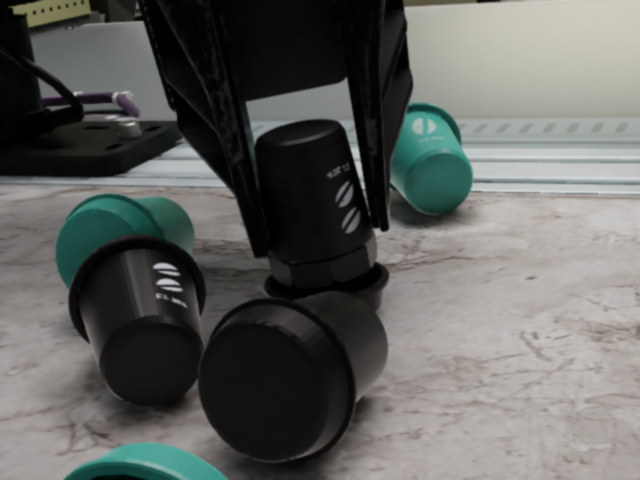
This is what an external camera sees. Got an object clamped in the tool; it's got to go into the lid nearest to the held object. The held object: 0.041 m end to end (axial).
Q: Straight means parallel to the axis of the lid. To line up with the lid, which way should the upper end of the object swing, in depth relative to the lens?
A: Away from the lens
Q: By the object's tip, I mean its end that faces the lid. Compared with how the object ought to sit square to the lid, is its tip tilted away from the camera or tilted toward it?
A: Away from the camera
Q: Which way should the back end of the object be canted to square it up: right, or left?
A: It should be canted right.
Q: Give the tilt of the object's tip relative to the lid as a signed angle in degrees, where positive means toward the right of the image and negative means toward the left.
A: +5°
